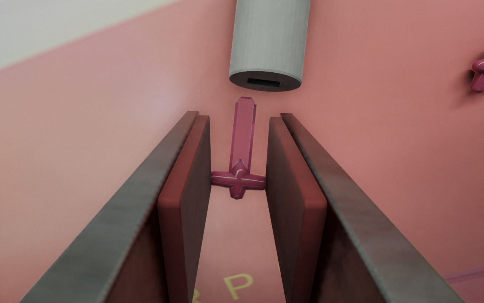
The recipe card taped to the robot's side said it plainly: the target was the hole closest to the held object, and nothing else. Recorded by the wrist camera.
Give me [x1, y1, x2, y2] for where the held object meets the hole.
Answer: [170, 60, 330, 220]
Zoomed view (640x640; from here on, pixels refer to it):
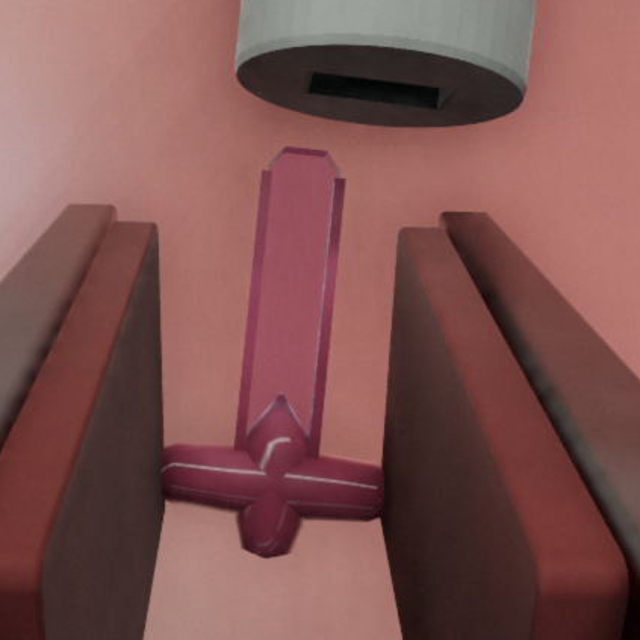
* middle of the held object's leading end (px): x=305, y=151

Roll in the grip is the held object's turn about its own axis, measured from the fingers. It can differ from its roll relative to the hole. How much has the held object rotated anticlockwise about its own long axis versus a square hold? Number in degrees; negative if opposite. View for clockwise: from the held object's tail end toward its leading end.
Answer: -1
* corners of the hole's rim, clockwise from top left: x=313, y=72, x=453, y=89, x=437, y=109, x=307, y=92

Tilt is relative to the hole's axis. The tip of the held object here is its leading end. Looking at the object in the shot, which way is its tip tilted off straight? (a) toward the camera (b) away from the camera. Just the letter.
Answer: b

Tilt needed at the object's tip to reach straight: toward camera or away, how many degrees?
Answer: Toward, 2°

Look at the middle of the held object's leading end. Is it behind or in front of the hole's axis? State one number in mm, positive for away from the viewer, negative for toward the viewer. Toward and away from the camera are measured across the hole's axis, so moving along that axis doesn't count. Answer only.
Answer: 7.4
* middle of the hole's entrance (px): x=377, y=91
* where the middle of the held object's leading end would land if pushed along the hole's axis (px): x=310, y=111
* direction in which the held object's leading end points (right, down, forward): [0.10, -0.99, 0.04]

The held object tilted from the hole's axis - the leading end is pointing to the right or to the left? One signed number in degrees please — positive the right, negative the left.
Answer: -1

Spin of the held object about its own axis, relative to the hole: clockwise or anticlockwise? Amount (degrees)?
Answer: anticlockwise, 2°
